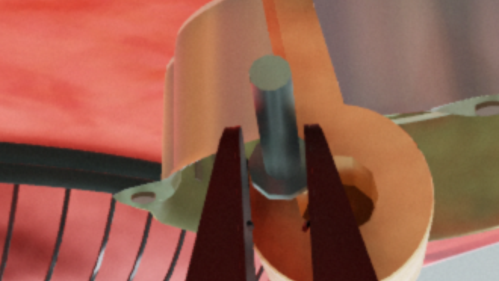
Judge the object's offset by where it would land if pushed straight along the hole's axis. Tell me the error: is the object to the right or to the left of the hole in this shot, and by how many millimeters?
To the left, 4.6 millimeters

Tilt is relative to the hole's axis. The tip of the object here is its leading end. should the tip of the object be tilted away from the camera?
yes

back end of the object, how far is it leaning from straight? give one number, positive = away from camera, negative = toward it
+10°

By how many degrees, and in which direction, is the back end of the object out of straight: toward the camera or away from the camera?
10°, away from the camera

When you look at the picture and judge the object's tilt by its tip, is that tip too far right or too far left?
The tip is too far left.

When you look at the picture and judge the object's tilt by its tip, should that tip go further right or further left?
The tip should go further right.
